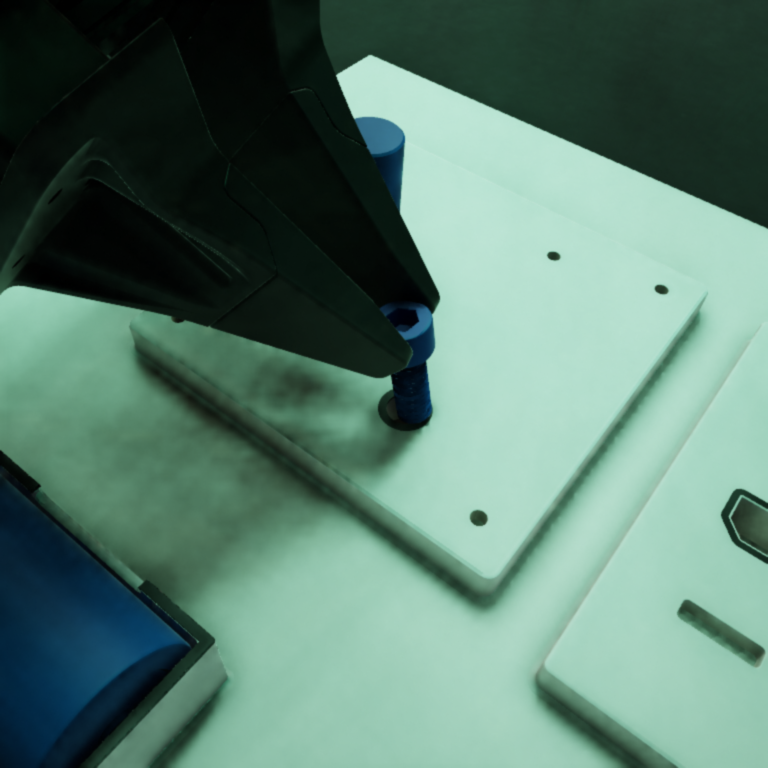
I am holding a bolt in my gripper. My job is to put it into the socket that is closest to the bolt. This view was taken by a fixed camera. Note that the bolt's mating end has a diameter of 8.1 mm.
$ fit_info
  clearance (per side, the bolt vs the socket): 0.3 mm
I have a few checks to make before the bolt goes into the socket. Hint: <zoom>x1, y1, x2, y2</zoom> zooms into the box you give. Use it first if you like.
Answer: <zoom>330, 280, 500, 450</zoom>
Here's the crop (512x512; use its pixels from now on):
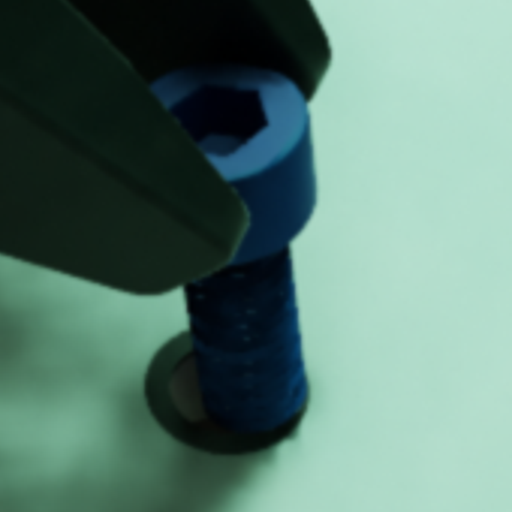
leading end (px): [254, 395]
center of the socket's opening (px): [227, 387]
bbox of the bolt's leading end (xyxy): [202, 356, 306, 435]
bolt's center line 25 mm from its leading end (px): [220, 154]
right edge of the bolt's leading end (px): [307, 395]
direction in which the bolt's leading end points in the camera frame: [0.12, 0.69, 0.72]
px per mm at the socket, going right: 13.0

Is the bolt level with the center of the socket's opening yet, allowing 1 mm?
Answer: yes
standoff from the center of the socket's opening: 0.9 mm
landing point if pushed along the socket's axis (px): [253, 402]

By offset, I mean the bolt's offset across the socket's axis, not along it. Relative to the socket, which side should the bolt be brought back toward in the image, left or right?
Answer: Left

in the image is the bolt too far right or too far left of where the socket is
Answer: too far right

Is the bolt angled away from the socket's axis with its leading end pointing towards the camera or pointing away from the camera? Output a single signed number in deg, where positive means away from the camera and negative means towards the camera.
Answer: -4

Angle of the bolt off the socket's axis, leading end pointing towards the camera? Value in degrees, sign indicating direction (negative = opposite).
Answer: 4

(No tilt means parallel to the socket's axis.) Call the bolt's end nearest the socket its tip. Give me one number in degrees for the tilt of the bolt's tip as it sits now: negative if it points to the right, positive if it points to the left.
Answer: -10°

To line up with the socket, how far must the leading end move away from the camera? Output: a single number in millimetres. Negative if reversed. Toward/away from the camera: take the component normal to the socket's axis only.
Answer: 1.2

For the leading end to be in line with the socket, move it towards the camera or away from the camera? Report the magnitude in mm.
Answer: away, 1.2 mm
